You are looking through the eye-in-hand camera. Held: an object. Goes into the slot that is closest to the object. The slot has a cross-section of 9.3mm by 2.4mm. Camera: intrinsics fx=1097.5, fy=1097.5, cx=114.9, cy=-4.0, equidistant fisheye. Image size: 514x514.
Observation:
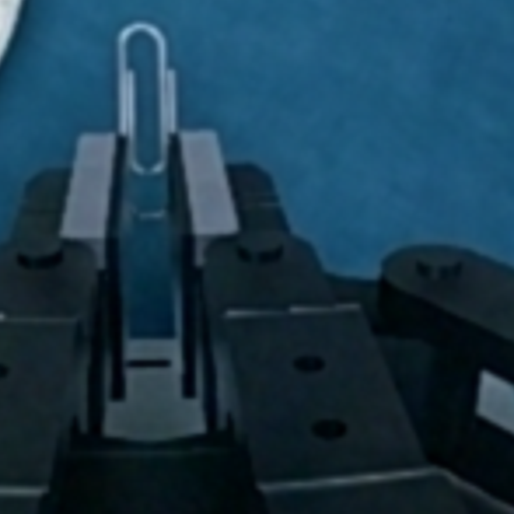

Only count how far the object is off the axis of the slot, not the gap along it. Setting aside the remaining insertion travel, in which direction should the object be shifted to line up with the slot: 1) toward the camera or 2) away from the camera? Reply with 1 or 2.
2
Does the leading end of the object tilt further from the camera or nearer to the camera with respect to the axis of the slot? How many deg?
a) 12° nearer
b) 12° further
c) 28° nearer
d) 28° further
a
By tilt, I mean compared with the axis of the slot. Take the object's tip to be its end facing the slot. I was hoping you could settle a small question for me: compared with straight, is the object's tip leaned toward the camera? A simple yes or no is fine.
Yes
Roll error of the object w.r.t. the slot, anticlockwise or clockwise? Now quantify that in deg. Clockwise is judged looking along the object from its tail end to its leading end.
Unclear from this view: probably between 23° clockwise and 7° anticlockwise. I'd look again from closer, or from another side.
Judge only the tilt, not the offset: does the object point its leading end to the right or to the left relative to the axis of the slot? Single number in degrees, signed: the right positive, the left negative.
0
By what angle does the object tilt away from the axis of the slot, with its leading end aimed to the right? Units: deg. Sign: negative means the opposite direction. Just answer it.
0
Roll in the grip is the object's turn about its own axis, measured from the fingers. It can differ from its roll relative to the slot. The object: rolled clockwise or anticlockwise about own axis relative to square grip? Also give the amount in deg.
Can't tell exactly from this view: somewhere between 23° clockwise and 8° anticlockwise. A closer look or another angle would help.
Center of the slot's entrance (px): [142, 363]
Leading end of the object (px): [150, 220]
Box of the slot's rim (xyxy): [112, 359, 171, 368]
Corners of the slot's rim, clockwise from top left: [113, 360], [171, 359], [171, 366], [112, 368]
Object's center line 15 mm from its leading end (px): [147, 117]
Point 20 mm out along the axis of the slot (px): [139, 250]
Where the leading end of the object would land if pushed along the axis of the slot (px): [153, 378]
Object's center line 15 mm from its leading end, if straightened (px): [148, 122]
